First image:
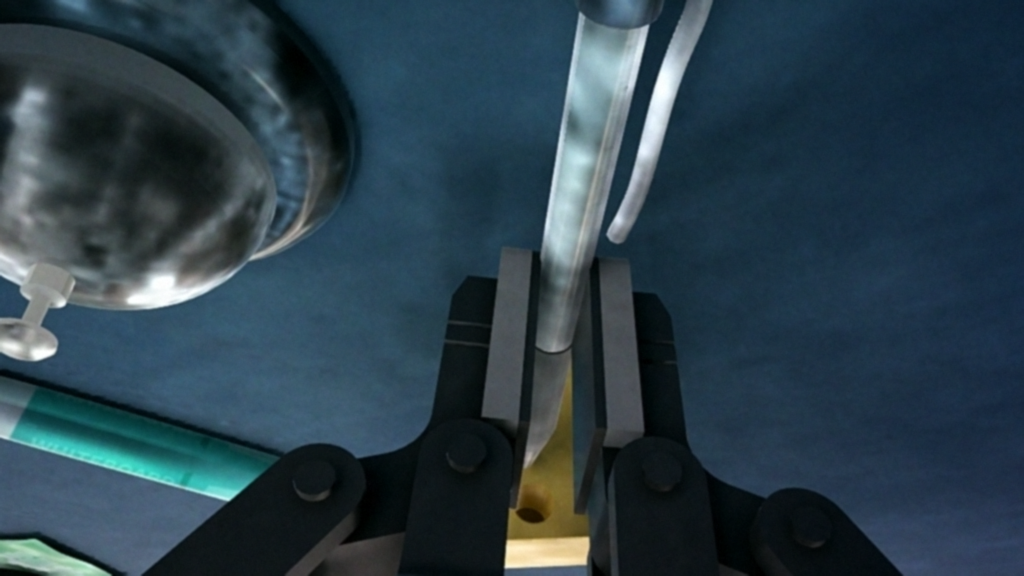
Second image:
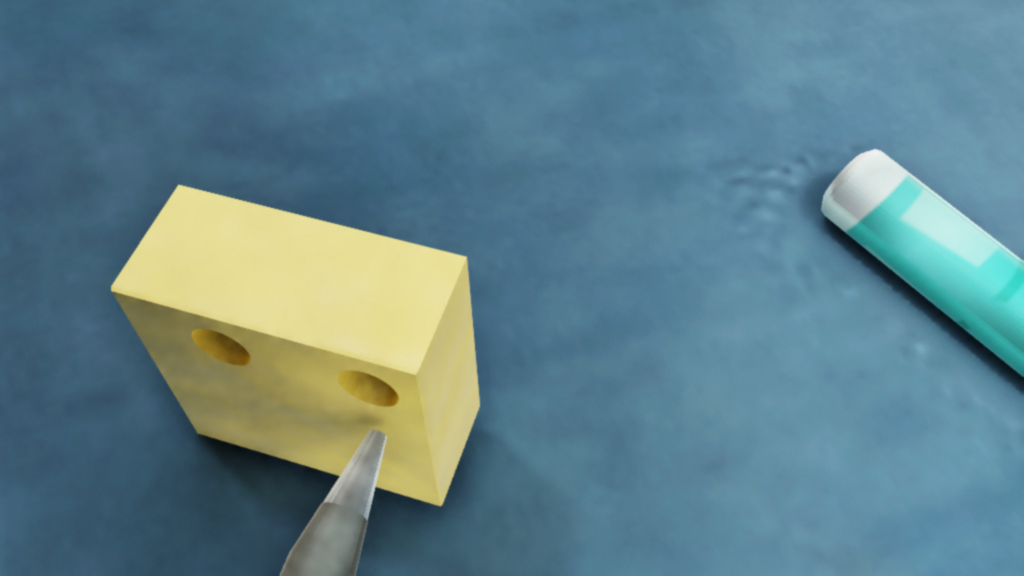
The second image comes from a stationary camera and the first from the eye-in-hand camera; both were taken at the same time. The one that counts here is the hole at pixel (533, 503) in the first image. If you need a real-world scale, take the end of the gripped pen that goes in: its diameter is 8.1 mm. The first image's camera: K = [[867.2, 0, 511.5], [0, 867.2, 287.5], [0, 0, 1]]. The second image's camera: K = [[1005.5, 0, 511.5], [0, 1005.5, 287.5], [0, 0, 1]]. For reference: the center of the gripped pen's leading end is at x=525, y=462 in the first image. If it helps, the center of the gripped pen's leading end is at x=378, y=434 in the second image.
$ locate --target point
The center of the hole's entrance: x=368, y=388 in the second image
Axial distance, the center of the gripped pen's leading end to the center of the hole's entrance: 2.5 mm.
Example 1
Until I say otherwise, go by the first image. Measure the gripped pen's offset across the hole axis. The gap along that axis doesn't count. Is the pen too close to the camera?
No.
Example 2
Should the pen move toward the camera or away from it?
toward
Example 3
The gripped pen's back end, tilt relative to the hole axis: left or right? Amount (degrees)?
0.5° left
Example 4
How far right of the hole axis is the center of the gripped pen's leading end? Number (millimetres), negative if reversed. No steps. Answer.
-4
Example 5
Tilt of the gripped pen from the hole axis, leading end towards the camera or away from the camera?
towards
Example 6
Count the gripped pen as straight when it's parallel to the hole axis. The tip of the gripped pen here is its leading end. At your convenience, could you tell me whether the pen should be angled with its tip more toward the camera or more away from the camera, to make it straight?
Away
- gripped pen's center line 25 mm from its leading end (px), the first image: x=535, y=411
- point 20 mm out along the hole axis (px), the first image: x=542, y=468
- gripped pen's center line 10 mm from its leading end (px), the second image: x=352, y=494
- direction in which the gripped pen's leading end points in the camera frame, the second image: [0.30, -0.80, 0.51]
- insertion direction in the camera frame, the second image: [0.30, -0.79, 0.54]
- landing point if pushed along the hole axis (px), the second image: x=384, y=419
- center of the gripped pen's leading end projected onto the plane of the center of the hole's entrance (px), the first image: x=524, y=466
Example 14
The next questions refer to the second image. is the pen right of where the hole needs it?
yes
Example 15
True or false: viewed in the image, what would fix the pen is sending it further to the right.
False
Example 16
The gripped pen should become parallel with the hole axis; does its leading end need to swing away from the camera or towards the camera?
away
